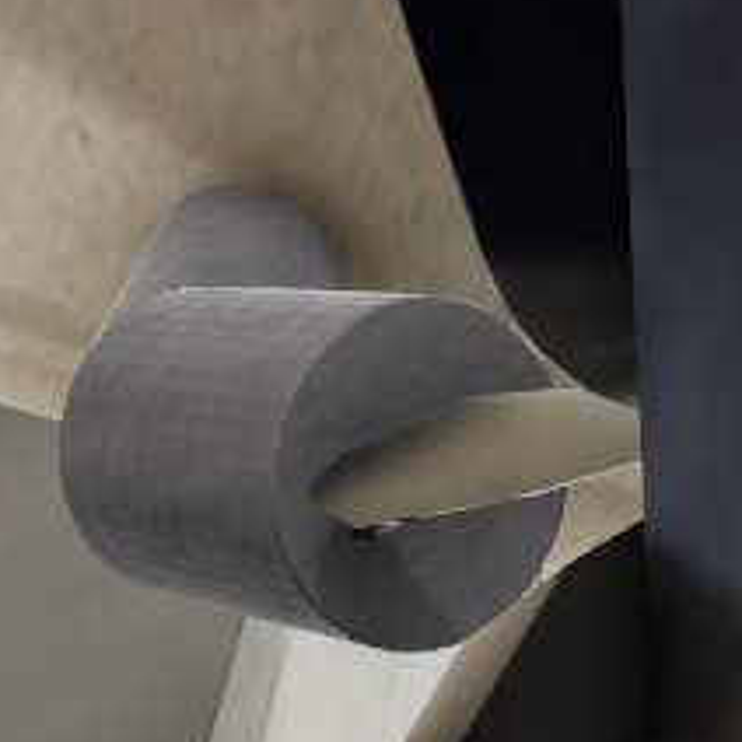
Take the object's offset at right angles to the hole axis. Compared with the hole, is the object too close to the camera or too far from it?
Too close

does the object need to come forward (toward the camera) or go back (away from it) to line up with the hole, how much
back, 12.2 mm

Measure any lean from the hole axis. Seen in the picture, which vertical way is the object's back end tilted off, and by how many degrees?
Up, 9°
